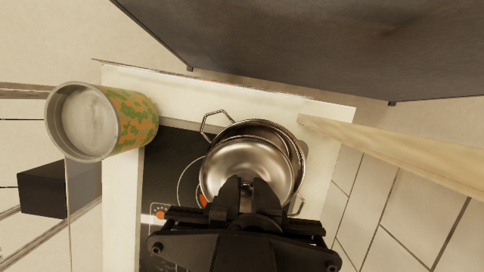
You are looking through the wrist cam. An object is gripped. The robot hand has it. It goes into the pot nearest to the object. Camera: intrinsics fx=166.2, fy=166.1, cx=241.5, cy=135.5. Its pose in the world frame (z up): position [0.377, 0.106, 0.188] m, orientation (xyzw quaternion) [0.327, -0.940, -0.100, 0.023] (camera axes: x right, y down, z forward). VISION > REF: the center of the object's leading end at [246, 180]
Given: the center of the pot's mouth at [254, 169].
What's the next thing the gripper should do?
Tilt the object's back end 3° nearer to the camera, pivoting on its leading end. Move the object 8.9 mm to the right and 7.9 mm nearer to the camera. Then slide it straight in.

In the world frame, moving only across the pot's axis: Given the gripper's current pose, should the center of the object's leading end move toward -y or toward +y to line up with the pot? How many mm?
-y, 11.8 mm

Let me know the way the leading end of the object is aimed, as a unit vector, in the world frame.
[0.02, -0.06, -1.00]

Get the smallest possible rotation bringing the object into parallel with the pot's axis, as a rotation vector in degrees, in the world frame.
[3, 1, 0]
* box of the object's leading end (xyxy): [199, 134, 294, 220]
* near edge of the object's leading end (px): [242, 134]
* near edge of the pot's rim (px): [251, 122]
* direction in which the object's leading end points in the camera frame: [0.04, -0.26, 0.96]
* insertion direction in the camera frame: [0.02, -0.20, 0.98]
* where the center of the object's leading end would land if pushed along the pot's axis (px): [246, 177]
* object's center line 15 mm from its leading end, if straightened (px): [246, 188]
